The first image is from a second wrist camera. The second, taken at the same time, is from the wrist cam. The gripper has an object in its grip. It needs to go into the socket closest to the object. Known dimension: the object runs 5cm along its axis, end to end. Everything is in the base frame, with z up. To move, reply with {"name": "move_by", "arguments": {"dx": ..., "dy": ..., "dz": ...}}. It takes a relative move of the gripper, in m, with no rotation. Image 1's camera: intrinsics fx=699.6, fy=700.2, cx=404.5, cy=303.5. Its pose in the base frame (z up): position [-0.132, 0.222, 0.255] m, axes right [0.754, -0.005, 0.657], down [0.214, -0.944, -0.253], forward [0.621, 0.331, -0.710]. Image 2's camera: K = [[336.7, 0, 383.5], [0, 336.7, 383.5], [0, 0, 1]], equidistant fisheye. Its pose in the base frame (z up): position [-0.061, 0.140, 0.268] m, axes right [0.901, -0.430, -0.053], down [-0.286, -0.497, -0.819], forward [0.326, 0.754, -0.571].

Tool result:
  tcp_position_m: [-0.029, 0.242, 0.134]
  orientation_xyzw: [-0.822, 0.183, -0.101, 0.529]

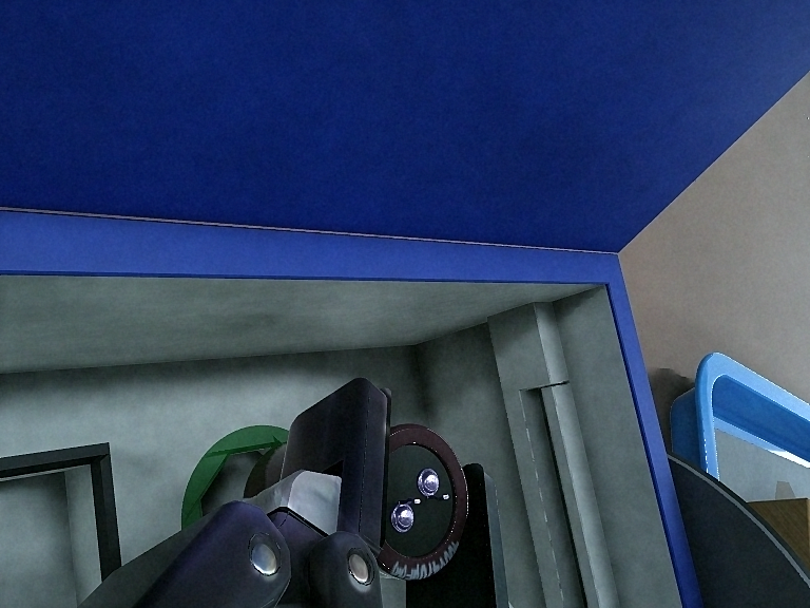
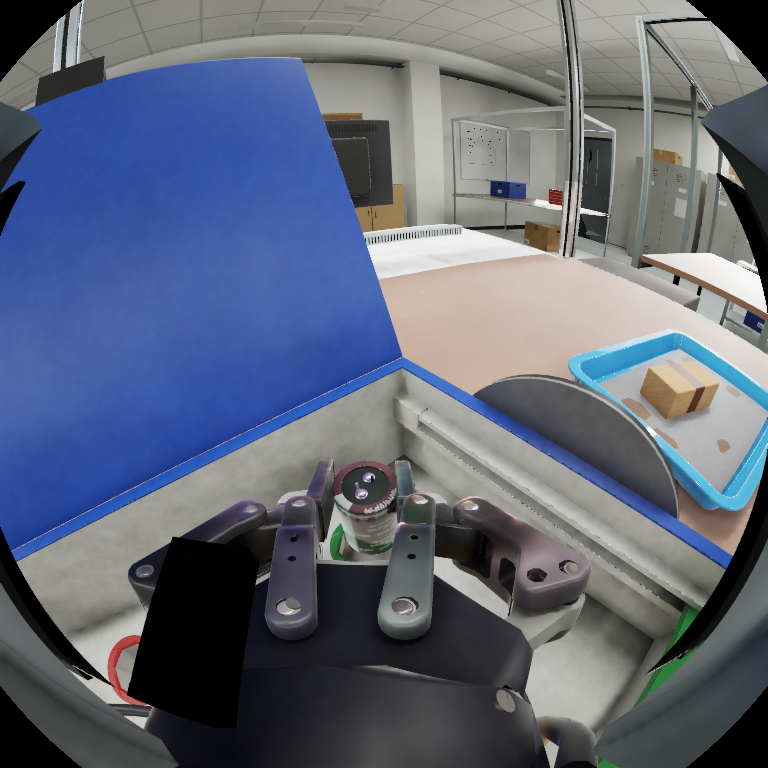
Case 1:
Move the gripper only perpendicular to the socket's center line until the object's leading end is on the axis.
{"name": "move_by", "arguments": {"dx": -0.005, "dy": -0.002, "dz": 0.000}}
